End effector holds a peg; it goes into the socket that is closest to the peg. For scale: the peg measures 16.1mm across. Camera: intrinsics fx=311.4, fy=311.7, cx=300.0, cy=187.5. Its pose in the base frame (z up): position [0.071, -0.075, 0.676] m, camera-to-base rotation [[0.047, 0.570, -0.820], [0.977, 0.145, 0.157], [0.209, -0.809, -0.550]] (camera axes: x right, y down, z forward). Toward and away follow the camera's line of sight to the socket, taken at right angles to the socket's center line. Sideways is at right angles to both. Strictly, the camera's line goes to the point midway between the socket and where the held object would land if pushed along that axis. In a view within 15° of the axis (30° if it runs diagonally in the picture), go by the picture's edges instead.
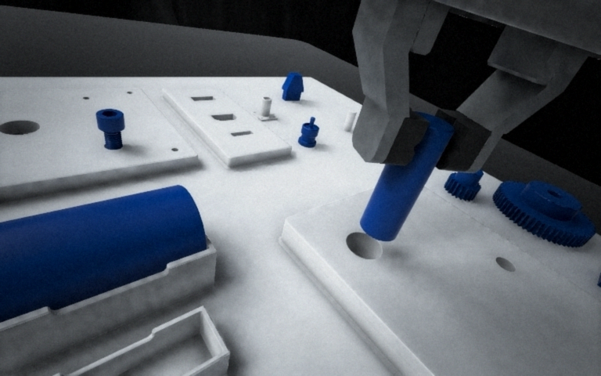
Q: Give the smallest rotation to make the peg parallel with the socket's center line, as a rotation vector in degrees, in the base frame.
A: [2, 1, 0]
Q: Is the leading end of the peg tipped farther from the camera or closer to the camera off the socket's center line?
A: Closer
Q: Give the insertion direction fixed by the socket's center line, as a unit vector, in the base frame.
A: [0.00, 0.00, -1.00]
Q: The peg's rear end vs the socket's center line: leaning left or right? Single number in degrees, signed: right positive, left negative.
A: 1.1
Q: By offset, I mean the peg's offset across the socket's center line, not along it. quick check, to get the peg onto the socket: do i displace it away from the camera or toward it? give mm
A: away from the camera, 3.2 mm
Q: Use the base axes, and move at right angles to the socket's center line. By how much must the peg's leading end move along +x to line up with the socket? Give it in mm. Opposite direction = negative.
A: -3.9
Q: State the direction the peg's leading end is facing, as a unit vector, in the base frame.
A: [0.02, -0.03, -1.00]
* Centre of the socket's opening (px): (364, 245)
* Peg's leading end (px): (377, 228)
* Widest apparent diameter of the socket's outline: 38 px
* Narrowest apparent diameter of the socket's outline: 23 px
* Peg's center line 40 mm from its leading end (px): (419, 144)
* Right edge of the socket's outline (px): (381, 253)
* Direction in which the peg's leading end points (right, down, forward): [-0.24, 0.81, 0.53]
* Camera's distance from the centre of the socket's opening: 14.7 cm
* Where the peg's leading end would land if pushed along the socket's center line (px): (367, 251)
